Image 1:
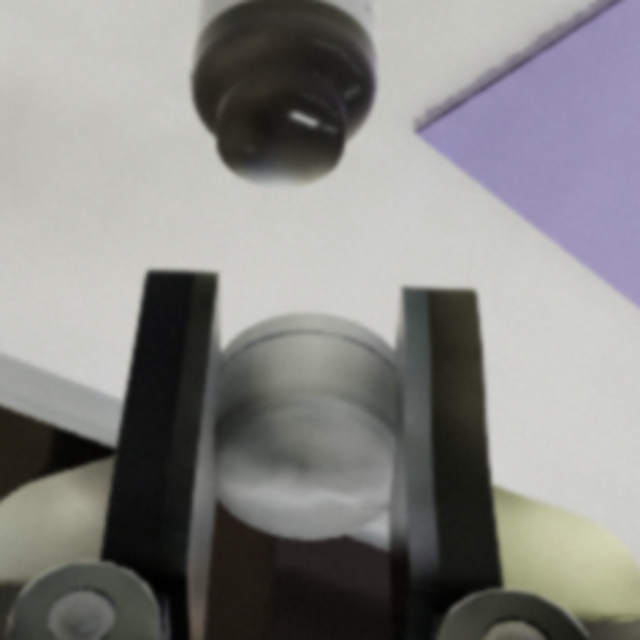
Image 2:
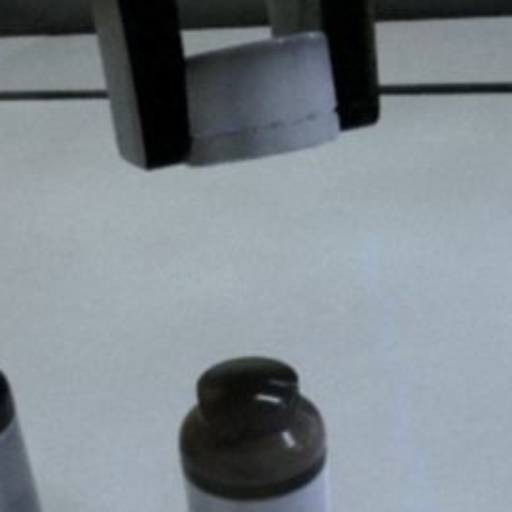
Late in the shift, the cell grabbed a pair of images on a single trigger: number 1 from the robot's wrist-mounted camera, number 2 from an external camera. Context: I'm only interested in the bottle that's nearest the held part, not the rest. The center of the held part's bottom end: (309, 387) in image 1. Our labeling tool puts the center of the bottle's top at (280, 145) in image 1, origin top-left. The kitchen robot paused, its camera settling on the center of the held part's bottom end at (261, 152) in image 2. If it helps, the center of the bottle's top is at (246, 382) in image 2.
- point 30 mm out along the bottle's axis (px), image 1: (269, 339)
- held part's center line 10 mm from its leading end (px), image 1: (306, 449)
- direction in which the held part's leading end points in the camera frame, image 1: [0.11, -0.64, 0.76]
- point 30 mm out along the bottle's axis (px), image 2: (231, 200)
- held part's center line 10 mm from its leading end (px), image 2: (249, 74)
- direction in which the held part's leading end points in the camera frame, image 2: [0.18, 0.93, 0.32]
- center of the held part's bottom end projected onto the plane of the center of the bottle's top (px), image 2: (275, 377)
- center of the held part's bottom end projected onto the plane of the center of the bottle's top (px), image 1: (316, 148)
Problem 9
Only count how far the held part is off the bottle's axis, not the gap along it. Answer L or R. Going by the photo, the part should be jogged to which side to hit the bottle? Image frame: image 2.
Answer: L
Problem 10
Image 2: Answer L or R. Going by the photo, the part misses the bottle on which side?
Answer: R
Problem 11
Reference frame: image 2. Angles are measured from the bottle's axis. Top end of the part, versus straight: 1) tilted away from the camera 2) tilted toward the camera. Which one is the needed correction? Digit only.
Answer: 2
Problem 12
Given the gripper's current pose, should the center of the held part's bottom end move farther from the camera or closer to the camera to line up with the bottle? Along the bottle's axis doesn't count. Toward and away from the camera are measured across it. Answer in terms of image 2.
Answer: closer
